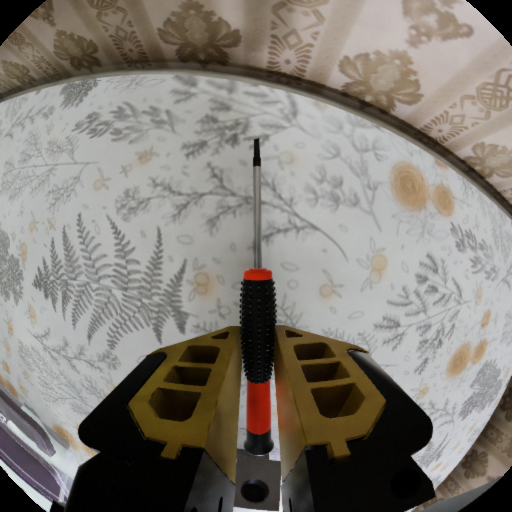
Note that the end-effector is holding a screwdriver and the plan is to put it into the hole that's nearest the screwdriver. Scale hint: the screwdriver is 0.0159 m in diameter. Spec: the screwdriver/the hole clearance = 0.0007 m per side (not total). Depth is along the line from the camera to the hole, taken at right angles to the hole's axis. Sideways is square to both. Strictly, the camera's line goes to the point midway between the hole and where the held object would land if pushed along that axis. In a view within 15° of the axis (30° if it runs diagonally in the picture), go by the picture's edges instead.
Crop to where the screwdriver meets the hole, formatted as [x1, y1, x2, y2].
[180, 342, 350, 512]
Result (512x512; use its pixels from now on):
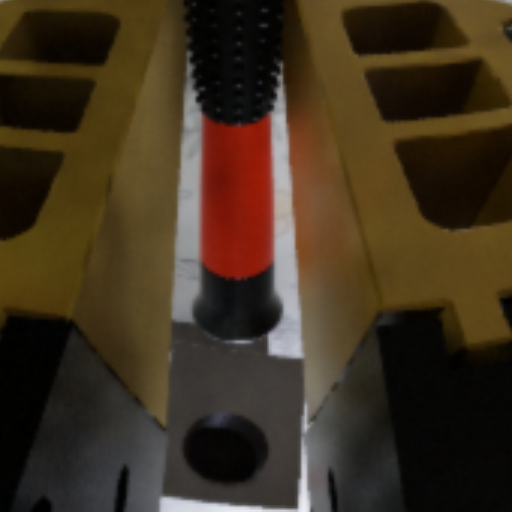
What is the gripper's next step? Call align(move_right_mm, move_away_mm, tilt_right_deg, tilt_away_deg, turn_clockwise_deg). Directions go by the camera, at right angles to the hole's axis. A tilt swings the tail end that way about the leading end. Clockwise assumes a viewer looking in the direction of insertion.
align(11.4, -13.3, 15, -6, 0)
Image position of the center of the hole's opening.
[225, 447]
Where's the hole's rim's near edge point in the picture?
[206, 479]
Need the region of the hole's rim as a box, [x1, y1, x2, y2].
[182, 413, 268, 483]
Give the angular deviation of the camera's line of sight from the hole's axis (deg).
18
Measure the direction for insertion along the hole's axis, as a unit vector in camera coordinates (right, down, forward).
[-0.18, 0.95, 0.27]
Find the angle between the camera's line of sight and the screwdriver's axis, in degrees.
38
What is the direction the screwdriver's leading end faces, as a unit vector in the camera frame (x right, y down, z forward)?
[0.01, 1.00, 0.07]
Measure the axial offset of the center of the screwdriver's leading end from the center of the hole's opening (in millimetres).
36.5
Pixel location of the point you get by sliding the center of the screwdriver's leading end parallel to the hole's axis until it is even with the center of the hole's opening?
[204, 379]
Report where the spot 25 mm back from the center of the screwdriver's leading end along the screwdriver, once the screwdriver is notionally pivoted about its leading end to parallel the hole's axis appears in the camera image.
[268, 245]
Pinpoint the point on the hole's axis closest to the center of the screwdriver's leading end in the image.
[265, 396]
